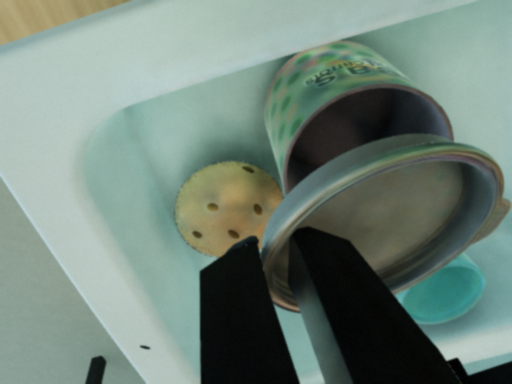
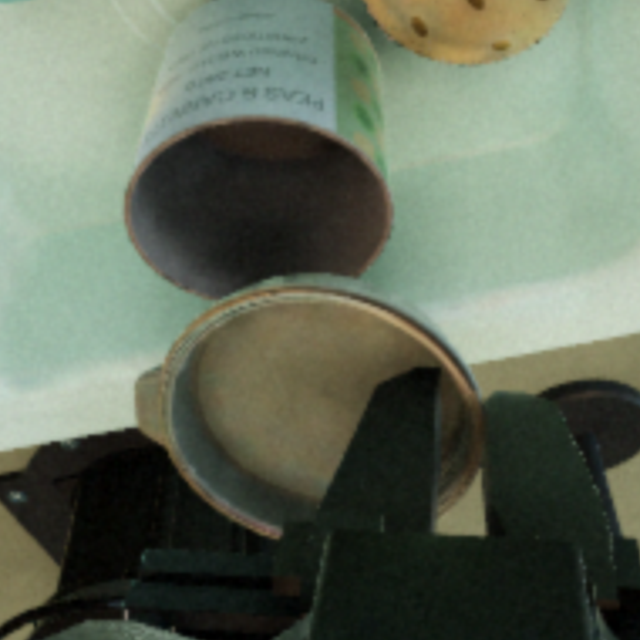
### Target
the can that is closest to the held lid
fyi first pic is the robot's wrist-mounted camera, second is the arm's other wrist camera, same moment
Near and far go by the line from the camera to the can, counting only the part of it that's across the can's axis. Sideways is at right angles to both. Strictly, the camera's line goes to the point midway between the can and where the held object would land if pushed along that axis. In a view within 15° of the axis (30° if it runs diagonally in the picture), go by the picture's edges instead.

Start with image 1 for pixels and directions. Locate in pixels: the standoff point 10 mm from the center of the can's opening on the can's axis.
(377, 182)
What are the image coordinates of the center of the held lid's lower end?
(366, 220)
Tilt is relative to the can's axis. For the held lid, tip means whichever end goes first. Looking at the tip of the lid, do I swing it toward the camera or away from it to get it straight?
Away
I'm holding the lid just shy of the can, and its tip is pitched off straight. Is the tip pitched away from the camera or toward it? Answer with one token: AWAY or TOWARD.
TOWARD
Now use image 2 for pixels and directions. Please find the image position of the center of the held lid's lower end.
(326, 393)
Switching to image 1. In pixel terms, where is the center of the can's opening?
(368, 167)
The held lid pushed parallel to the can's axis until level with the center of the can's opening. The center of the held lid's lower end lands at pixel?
(328, 149)
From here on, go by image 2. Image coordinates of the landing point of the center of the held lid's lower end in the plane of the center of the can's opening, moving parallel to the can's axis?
(325, 244)
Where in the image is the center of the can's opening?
(261, 220)
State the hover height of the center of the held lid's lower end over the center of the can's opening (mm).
40.9 mm
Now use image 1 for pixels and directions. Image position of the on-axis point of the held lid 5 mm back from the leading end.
(374, 234)
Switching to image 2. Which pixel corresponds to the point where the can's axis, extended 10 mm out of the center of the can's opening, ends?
(258, 252)
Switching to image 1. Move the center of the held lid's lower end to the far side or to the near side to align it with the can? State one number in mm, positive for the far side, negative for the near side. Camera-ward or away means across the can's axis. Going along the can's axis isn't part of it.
15.2
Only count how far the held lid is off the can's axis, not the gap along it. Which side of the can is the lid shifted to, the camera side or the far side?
The camera side, 15.2 mm.
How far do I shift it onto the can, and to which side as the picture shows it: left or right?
8.5 mm to the right
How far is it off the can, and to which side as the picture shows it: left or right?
8.5 mm to the left
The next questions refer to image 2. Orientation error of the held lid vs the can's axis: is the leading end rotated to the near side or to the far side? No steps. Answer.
Far side
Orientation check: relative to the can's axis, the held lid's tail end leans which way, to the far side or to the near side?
Near side
